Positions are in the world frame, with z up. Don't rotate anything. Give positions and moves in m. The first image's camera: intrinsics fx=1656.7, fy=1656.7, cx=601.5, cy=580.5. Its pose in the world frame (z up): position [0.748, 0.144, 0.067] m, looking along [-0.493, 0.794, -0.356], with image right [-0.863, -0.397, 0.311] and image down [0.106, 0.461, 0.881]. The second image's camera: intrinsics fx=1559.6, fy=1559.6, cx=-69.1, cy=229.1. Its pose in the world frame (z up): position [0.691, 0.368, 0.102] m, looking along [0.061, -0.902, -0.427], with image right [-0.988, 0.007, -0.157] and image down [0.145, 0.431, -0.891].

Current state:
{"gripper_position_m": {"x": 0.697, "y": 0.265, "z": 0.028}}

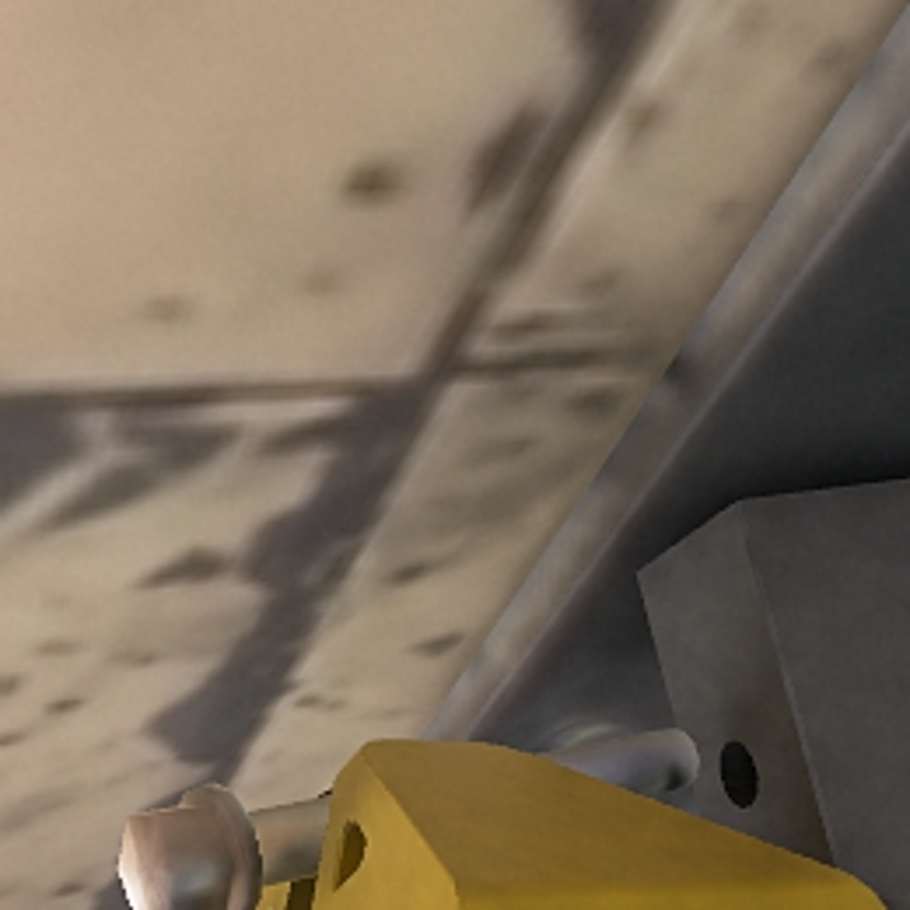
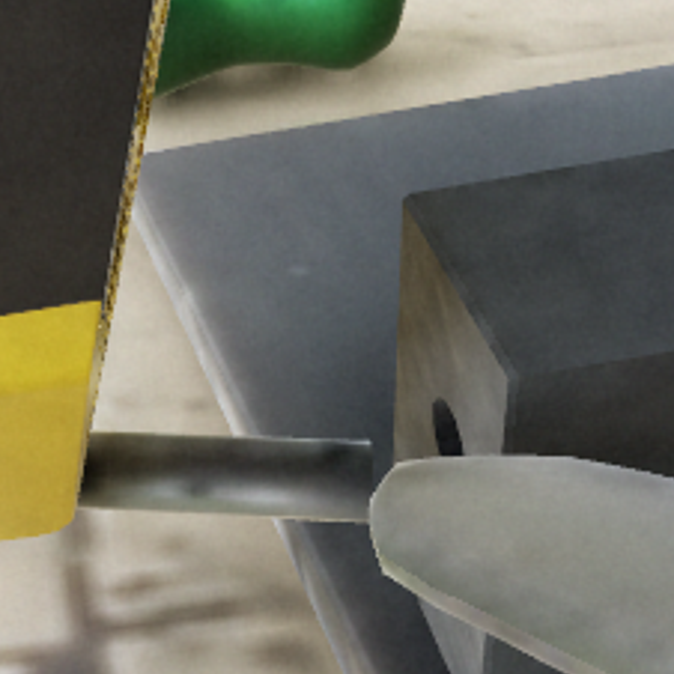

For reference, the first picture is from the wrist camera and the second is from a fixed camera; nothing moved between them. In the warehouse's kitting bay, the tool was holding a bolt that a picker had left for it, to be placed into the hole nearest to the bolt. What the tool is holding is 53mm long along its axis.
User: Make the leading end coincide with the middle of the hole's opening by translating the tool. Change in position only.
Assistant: {"x": -0.006, "y": 0.000, "z": 0.003}

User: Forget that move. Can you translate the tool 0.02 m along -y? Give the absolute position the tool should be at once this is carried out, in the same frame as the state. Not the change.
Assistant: {"x": 0.697, "y": 0.245, "z": 0.028}
